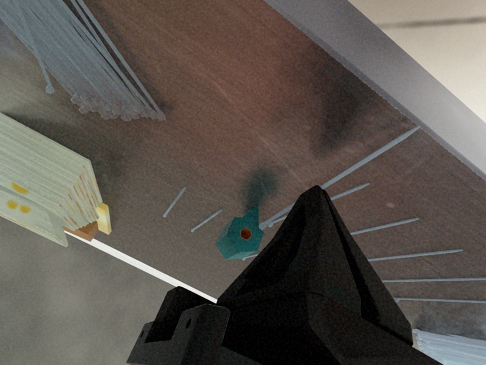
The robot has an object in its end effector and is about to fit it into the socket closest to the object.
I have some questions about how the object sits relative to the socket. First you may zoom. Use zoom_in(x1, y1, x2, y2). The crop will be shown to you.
zoom_in(220, 180, 320, 280)
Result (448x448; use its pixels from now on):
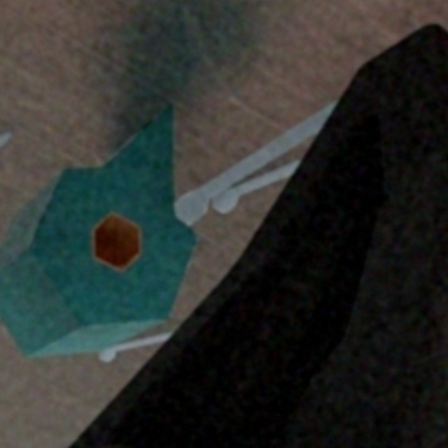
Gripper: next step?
Swing the object's back end 13° to the left and 8° toward the bottom of the picture, pivoting on its leading end. Shift the object 3 mm to the left. Then push it straight in.
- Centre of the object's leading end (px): (181, 213)
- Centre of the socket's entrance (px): (116, 241)
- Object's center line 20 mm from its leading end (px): (257, 166)
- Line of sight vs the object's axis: 42°
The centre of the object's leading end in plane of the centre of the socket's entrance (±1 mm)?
No
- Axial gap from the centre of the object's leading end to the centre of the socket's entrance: 24 mm
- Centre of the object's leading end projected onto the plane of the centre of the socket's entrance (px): (130, 247)
